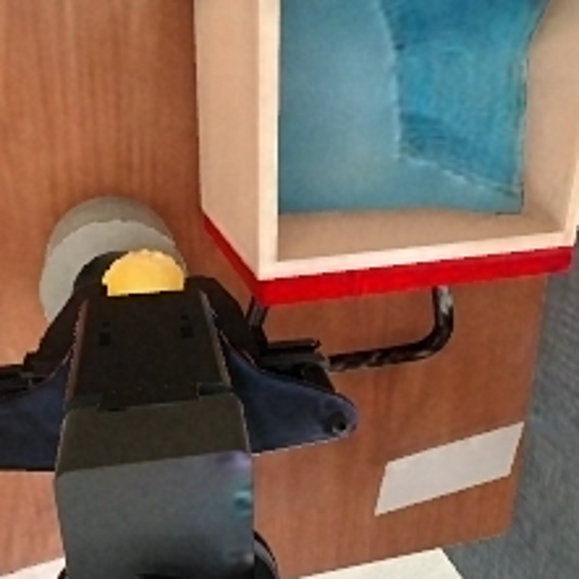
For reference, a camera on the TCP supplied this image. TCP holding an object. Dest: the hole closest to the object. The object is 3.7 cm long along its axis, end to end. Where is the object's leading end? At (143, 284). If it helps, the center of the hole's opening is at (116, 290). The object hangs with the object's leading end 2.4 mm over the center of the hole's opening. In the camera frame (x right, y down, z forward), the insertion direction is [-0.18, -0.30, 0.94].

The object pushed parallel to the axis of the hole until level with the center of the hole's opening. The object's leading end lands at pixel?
(142, 282)
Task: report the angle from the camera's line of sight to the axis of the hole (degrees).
24
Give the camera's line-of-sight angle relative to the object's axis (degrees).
27
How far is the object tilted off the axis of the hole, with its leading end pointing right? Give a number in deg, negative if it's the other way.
4
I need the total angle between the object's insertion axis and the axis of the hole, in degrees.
5
